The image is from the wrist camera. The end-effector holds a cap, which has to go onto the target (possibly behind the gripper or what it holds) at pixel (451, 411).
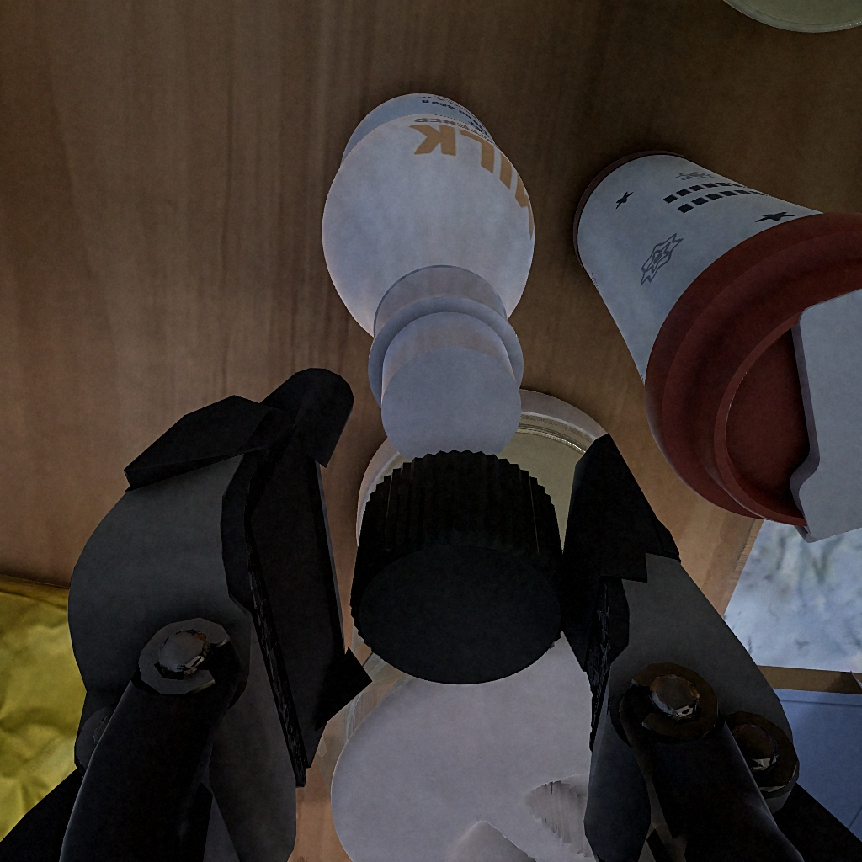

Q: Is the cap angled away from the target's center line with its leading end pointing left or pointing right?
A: Right
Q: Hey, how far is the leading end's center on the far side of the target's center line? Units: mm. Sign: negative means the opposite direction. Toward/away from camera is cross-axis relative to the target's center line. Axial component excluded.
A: +7.9
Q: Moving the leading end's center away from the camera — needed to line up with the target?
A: No
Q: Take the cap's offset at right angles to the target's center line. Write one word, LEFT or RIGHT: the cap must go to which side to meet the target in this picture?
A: RIGHT
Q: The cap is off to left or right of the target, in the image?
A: Left
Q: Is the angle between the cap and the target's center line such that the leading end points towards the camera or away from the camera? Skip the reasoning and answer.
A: Towards
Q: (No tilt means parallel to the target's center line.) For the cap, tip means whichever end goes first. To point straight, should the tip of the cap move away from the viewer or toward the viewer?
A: away
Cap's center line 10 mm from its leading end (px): (459, 571)
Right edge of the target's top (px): (521, 403)
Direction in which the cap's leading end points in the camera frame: [0.03, -0.56, 0.83]
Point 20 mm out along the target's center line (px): (459, 469)
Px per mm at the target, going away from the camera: 4.8
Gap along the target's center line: 25.2 mm
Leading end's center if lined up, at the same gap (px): (461, 486)
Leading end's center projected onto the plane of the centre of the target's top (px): (450, 448)
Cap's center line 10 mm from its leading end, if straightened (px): (464, 567)
